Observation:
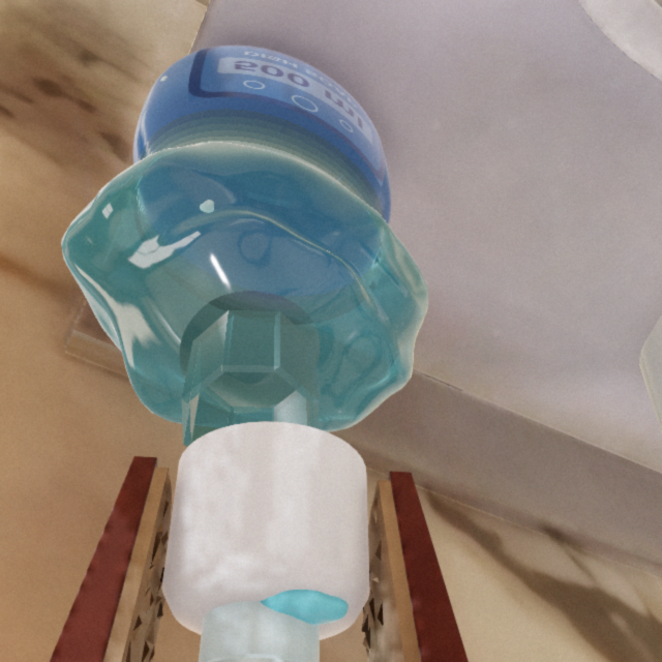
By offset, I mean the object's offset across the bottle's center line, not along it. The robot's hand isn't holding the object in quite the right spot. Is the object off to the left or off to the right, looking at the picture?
It's off to the right.
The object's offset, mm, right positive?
4 mm
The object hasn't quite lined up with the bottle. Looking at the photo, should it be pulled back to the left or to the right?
It should be pulled back to the left.
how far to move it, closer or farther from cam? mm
closer, 2 mm
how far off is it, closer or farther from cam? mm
farther, 2 mm
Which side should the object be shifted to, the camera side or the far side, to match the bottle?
The camera side, 2 mm.
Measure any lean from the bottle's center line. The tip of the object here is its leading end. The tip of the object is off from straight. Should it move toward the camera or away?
away
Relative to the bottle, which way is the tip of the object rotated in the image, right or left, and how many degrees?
Right, 2 degrees
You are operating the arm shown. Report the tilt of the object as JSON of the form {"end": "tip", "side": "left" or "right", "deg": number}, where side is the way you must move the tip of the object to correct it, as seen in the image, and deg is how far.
{"end": "tip", "side": "left", "deg": 2}
